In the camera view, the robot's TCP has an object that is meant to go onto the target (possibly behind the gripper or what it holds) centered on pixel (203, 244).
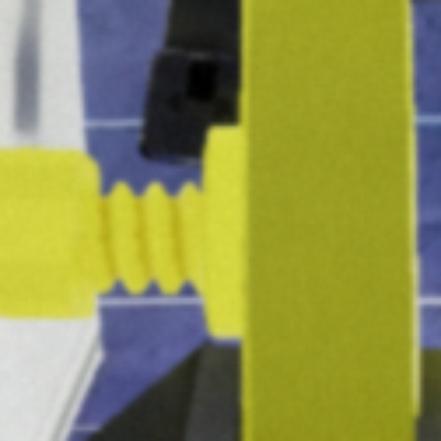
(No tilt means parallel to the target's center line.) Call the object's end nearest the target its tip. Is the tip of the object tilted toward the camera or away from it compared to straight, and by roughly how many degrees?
Away from the camera, 2°
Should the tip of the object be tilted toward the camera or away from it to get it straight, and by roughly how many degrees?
Toward the camera, 2°
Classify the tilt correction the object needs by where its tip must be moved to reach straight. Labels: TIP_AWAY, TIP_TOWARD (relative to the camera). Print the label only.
TIP_TOWARD
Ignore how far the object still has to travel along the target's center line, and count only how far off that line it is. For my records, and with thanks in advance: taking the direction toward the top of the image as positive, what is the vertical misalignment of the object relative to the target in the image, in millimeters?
+2.8 mm
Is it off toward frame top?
Yes
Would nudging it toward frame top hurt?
Yes
